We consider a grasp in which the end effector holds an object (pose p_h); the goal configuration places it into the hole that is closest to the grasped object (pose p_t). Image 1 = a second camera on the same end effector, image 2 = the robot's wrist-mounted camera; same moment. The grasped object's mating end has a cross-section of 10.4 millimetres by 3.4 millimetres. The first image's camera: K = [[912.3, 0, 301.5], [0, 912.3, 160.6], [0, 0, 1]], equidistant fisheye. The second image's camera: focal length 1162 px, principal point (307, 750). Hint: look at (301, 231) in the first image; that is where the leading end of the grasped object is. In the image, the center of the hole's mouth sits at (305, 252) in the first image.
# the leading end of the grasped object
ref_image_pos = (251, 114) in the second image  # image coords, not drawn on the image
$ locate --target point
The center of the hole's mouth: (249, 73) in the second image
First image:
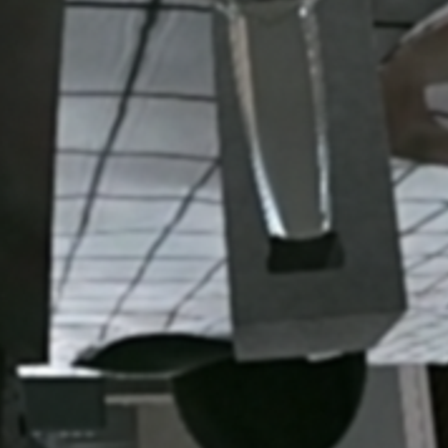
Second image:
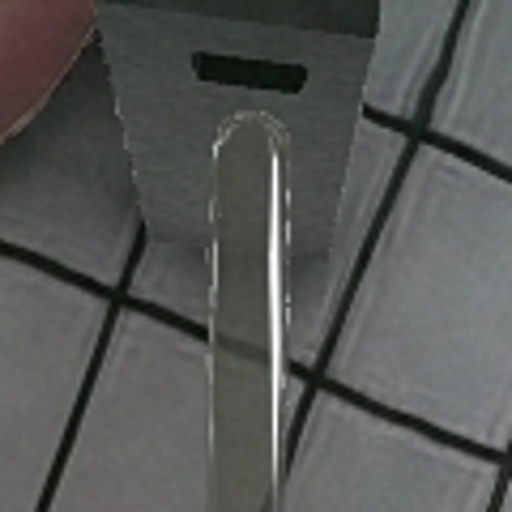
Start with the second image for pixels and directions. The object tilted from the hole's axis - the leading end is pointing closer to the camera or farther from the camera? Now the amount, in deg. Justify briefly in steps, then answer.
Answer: If it were straight, the object would be seen about 67° from end-on
It's seen about 68° from end-on
Its rear end leans 68 - 67 = 1° farther from the camera, so its leading end points closer to the camera
Answer: closer, 1°
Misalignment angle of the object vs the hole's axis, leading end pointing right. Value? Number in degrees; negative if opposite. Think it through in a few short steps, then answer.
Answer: Leading end at (251, 114)
30 mm back along its center line: (247, 361)
If it were straight, that would be at (228, 358)
The difference has a component of 19.6 px right
At about 7.86 px/mm, that's 19.6 / 7.86 = 2.5 mm
Its rear end leans asin(2.5 / 30) = 5° that way, so its leading end points left
Answer: -5
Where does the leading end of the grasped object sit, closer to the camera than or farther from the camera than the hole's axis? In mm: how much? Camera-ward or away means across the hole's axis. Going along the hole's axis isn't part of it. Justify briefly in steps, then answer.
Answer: The second image: leading end at (251, 114), hole at (249, 73)
The first image: leading end at (301, 231), hole at (305, 252)
Let g be the gap along the axis, d the offset away from the second image's camera, and s the offset to the right in the second image
s ≈ 0.7 mm
In the second image it looks 4.4 mm out along the axis: 0.91 g + 0.42 d = 4.4
In the first image it looks 3.5 mm out along the axis: 0.25 g + 0.94 d - 0.25 s = 3.5
Solving: g = 3.5 mm, d = 3.0 mm
Answer: farther, 3.0 mm
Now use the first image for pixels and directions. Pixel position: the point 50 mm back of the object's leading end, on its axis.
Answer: (287, 125)
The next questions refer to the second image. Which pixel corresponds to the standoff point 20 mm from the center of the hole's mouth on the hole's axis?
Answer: (233, 241)
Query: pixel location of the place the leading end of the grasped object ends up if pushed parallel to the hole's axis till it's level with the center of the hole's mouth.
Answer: (254, 86)
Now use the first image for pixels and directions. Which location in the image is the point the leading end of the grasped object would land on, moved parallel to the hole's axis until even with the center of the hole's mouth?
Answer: (300, 236)
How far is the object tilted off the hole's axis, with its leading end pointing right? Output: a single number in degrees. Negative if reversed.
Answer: 5
